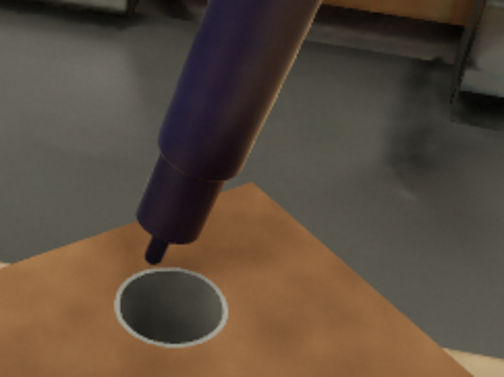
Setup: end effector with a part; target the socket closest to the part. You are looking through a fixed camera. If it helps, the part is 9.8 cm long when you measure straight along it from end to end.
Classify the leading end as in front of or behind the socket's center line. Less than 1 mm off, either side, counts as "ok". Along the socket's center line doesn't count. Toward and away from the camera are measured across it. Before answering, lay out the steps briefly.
Leading end at (150, 262), socket at (171, 305)
Gap along the axis ≈ 2.4 mm
Pushed straight in, it lands at (149, 275)
Its miss has a component of 28.1 px away from the viewer
Scale that way ≈ 4.75 px/mm
Offset = 28.1 / 4.75 = 5.9 mm
Answer: Behind

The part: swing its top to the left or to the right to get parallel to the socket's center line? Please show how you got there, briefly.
Leading end at (150, 262)
30 mm back along its center line: (230, 79)
If it were straight, that would be at (165, 70)
The difference has a component of 66.3 px to the right
At about 8.39 px/mm, that's 66.3 / 8.39 = 7.9 mm
Its top leans asin(7.9 / 30) = 15° that way, so its leading end points to the left
Answer: Left

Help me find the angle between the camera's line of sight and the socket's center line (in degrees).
48°

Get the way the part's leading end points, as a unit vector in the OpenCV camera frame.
[-0.27, 0.69, 0.67]

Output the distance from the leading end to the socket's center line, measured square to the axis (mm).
6.8 mm
